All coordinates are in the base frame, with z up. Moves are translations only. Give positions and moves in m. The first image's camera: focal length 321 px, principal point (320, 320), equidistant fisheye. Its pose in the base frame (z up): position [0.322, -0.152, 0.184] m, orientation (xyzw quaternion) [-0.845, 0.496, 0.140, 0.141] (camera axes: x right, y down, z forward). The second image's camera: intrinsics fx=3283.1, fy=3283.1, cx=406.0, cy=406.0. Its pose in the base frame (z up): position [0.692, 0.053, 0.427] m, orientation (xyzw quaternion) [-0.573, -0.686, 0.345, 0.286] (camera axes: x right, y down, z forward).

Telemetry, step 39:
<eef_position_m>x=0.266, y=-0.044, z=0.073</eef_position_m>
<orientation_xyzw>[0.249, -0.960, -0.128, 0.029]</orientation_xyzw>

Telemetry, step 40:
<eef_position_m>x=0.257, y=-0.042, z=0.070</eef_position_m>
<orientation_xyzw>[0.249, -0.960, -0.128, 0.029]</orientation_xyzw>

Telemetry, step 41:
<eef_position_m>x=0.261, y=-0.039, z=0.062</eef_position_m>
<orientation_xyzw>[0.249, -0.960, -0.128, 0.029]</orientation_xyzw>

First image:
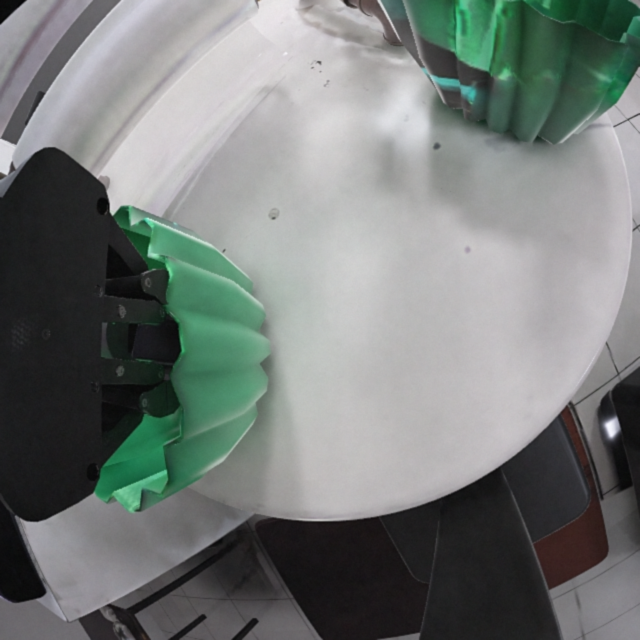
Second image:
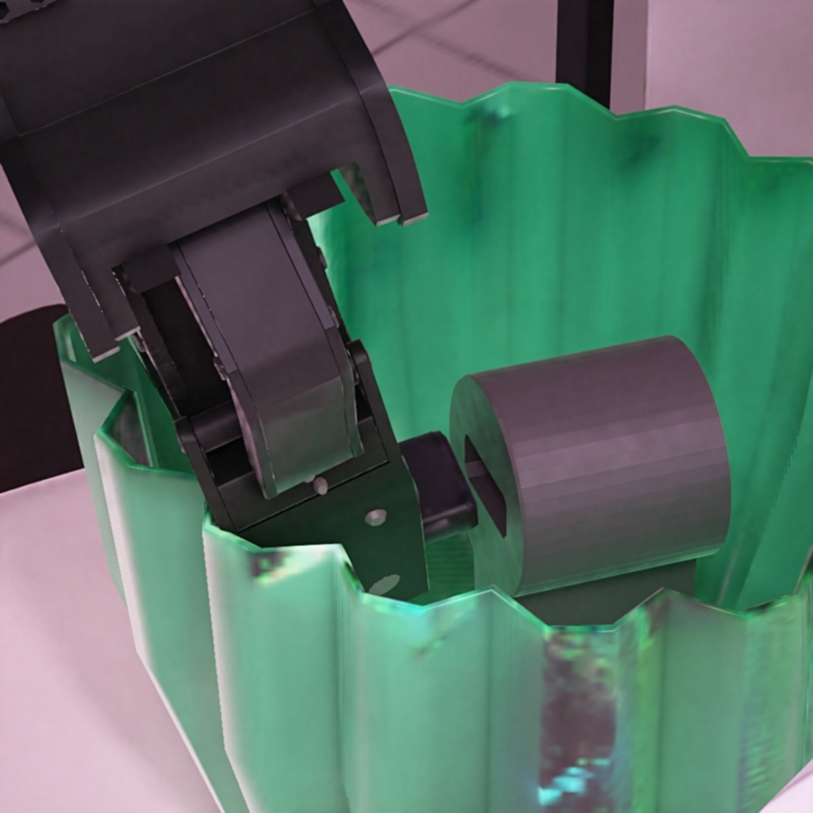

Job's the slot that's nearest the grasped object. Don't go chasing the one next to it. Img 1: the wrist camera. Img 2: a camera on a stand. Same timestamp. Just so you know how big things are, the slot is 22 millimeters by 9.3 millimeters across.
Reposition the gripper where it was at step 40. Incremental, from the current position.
x=-0.004, y=-0.003, z=0.008
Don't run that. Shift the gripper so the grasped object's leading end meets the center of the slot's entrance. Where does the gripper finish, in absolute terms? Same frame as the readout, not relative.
x=0.264, y=-0.035, z=0.063
